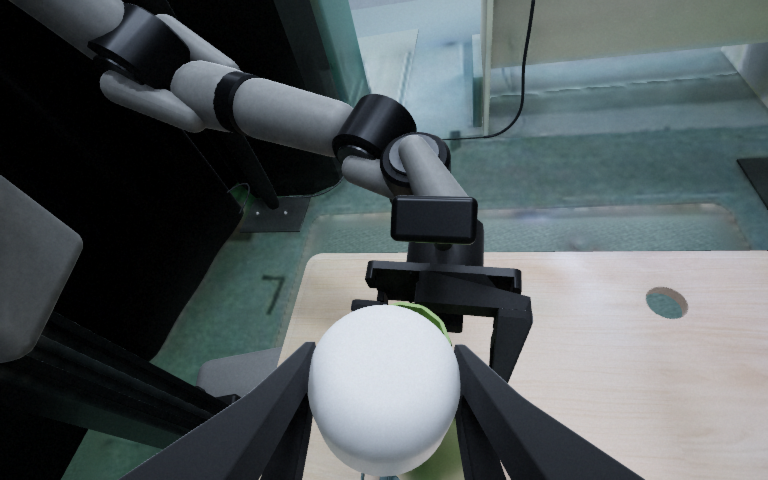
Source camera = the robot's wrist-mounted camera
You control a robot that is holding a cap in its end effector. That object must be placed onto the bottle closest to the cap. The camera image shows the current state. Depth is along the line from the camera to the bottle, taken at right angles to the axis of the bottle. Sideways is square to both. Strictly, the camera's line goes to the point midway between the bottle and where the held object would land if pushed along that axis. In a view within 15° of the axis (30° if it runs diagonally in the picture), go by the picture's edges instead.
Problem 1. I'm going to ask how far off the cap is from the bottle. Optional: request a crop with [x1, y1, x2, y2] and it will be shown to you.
[210, 220, 470, 480]
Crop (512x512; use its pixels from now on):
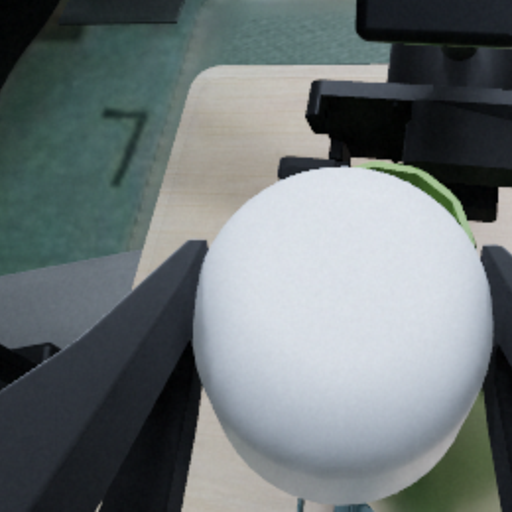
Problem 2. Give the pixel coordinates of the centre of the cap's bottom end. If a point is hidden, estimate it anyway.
(341, 351)
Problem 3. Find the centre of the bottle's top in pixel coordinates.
(374, 248)
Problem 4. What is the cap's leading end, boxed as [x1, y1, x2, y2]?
[208, 228, 473, 505]
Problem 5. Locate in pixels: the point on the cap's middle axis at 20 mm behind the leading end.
(344, 306)
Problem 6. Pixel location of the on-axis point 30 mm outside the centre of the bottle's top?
(346, 175)
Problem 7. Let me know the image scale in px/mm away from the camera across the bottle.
5.0
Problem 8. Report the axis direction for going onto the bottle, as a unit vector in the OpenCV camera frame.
[0.18, 0.60, 0.78]
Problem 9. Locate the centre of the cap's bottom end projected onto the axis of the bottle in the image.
(367, 230)
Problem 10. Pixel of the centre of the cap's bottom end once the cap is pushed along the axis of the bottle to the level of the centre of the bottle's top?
(350, 365)
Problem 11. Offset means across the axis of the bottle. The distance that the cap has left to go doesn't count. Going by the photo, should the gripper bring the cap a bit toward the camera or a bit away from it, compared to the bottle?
A bit away from the camera, 17 mm.
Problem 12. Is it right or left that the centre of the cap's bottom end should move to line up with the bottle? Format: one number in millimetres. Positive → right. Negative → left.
13
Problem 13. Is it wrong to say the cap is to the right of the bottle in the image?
Yes
